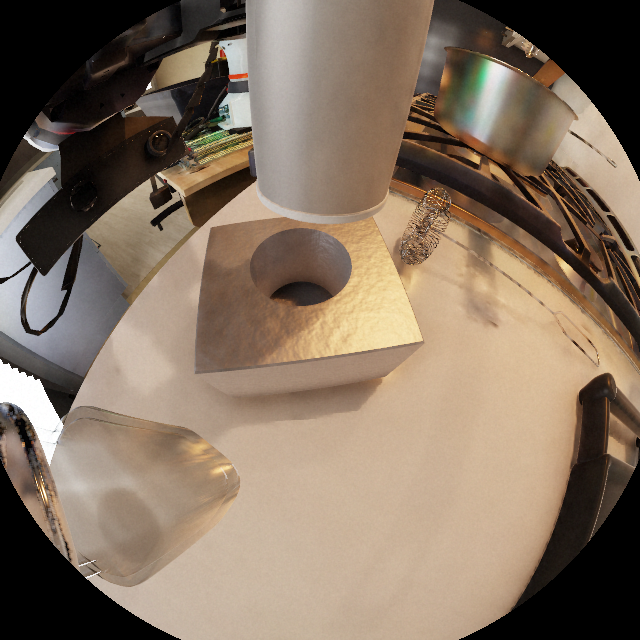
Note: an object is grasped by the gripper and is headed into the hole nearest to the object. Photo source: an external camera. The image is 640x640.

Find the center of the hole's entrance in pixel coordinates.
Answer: (300, 261)

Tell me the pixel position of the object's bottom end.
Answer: (322, 185)

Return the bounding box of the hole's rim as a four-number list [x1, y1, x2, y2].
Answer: [249, 228, 351, 305]

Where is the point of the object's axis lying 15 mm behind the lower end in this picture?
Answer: (326, 130)

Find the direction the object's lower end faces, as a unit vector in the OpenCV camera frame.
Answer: [-0.05, 0.47, 0.88]

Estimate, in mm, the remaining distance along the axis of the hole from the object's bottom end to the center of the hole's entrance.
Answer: 30.8 mm

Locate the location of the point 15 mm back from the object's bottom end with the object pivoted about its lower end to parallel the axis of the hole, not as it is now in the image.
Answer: (327, 130)

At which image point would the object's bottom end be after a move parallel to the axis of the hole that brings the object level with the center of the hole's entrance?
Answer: (316, 263)

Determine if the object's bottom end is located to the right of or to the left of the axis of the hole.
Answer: right
